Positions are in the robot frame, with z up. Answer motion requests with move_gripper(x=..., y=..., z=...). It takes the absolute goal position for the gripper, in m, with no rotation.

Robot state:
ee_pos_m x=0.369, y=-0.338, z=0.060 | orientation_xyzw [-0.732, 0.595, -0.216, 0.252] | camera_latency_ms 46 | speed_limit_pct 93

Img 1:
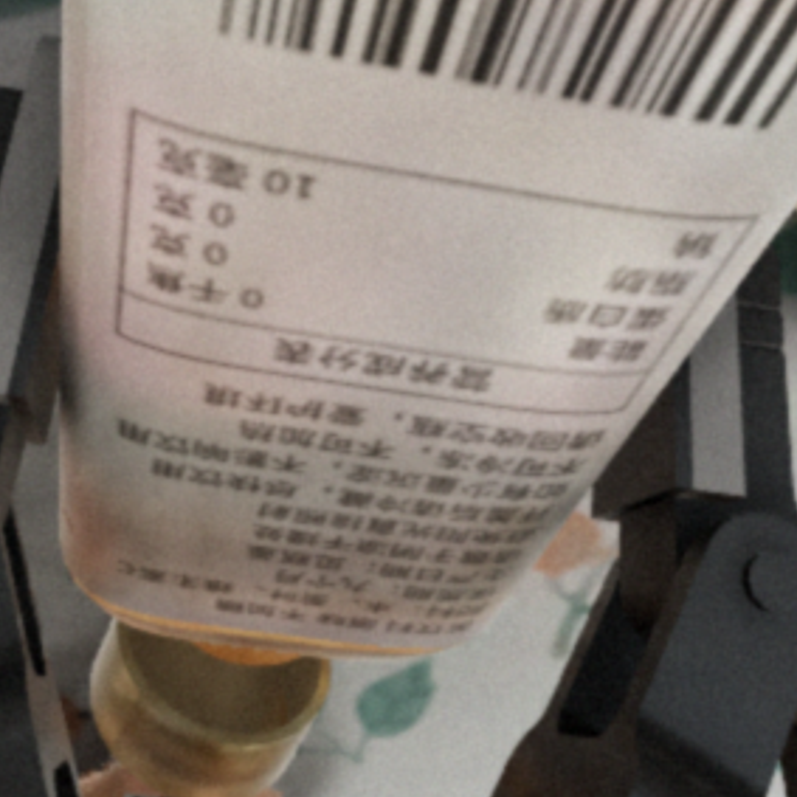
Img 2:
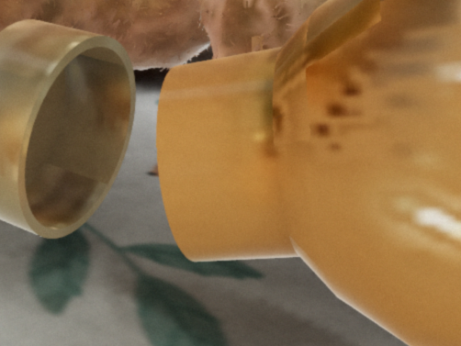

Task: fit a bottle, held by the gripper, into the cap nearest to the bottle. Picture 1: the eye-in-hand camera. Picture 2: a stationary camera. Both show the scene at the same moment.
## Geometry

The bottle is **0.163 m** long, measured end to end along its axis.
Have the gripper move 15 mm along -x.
move_gripper(x=0.354, y=-0.338, z=0.060)
